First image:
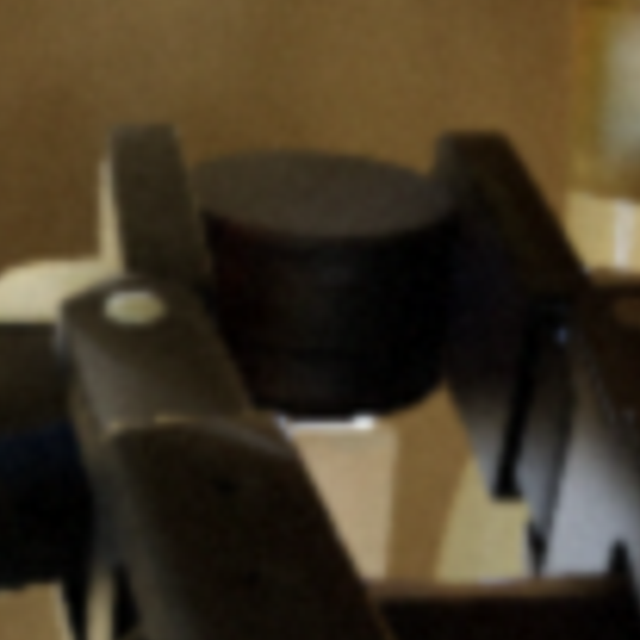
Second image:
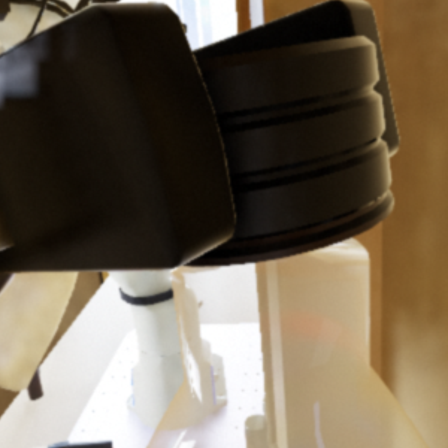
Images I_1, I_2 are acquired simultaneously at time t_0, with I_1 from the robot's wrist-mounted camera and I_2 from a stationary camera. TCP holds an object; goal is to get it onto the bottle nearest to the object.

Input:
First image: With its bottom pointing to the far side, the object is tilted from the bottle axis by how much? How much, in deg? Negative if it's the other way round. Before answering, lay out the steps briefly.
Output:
If it were straight, the object would be seen about 74° from end-on
It's seen about 67° from end-on
Its top leans 74 - 67 = 7° to the near side, so its bottom points to the far side
Answer: 7
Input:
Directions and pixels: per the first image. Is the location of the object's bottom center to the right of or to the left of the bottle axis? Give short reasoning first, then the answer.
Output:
Bottom at [301, 362], bottle at [276, 429]
Gap along the axis ≈ 6.7 mm
Pushed straight on, it lands at [297, 423]
Its miss has a component of 21.3 px right
Scale that way ≈ 9.57 px/mm
Offset = 21.3 / 9.57 = 2.2 mm
Answer: right
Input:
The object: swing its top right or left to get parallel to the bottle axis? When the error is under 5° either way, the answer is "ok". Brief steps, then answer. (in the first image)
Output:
Bottom at [301, 362]
10 mm back along its center line: [308, 272]
If it were straight, that would be at [306, 268]
The difference has a component of 2.2 px right
At about 9.76 px/mm, that's 2.2 / 9.76 = 0.2 mm
Its top leans asin(0.2 / 10) = 1° that way, so its bottom points left
Answer: ok
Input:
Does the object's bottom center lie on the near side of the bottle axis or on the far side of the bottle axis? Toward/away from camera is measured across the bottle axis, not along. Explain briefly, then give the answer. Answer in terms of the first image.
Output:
The first image: bottom at [301, 362], bottle at [276, 429]
The second image: bottom at [267, 219], bottle at [270, 259]
Let g be the gap along the axis, d the offset away from the first image's camera, and s the offset to the right in the first image
s ≈ 2.2 mm
In the first image it looks 7.1 mm out along the axis: 0.95 g + 0.31 d = 7.1
In the second image it looks -0.1 mm across the axis (right is positive): 0.67 d - 0.74 s = -0.1
Solving: g = 6.7 mm, d = 2.3 mm
Answer: far side
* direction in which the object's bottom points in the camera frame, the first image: [-0.02, 0.95, 0.32]
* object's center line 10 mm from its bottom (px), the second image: [252, 135]
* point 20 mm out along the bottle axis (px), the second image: [260, 102]
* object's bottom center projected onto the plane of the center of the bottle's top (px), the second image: [270, 270]
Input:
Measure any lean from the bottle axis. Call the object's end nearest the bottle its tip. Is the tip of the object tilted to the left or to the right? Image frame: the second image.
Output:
The tip is tilted to the right.
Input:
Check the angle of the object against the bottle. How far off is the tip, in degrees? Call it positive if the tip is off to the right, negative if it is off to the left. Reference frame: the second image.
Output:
+6°
